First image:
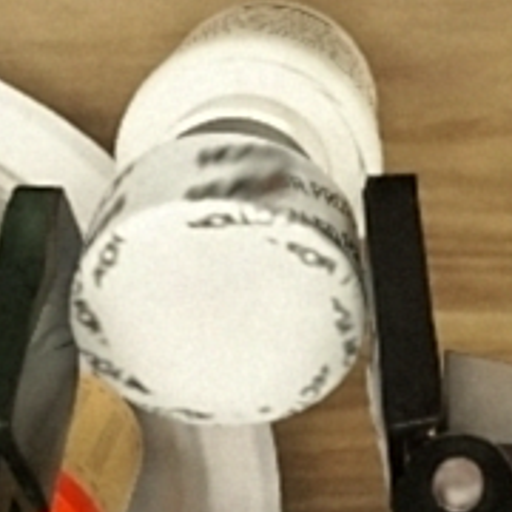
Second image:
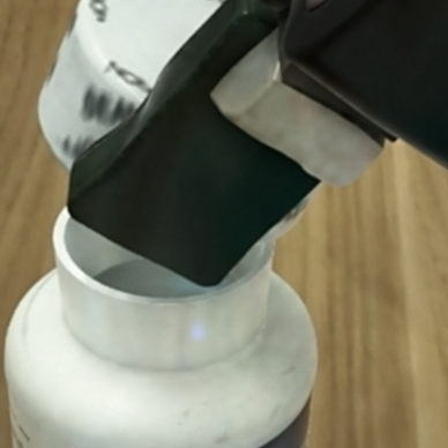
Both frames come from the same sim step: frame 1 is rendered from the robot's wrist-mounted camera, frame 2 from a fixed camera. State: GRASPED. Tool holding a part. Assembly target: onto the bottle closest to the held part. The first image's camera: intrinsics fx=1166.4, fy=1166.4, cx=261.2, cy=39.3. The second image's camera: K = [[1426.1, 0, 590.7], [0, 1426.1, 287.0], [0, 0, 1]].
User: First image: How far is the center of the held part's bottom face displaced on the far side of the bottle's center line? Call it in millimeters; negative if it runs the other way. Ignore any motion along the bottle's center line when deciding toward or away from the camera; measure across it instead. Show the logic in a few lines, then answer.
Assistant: The first image: leading end at [225, 237], bottle at [234, 206]
The second image: leading end at [172, 159], bottle at [166, 234]
Let g be the gap along the axis, d the offset away from the first image's camera, and s the offset to the right in the first image
s ≈ 0.1 mm
In the first image it looks 4.6 mm out along the axis: 0.3 g + 0.95 d = 4.6
In the second image it looks 10.4 mm out along the axis: 0.78 g - 0.24 d + 0.58 s = 10.4
Solving: g = 13.4 mm, d = 0.6 mm
=> 0.6
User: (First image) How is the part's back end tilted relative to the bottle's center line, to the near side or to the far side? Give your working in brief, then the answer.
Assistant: Leading end at [225, 237]
10 mm back along its center line: [220, 285]
If it were straight, that would be at [216, 261]
The difference has a component of 23.4 px to the far side
At about 7.08 px/mm, that's 23.4 / 7.08 = 3.3 mm
Its back end leans asin(3.3 / 10) = 19° that way, so its leading end points to the near side
=> far side
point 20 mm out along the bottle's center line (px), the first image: [220, 248]
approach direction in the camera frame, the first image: [0.08, -0.15, 0.99]
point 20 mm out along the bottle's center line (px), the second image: [167, 120]
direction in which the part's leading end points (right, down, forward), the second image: [-0.52, 0.71, 0.47]
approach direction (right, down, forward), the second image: [-0.19, 0.76, 0.62]
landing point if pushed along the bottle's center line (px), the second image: [171, 234]
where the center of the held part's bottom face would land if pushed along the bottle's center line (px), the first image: [234, 210]
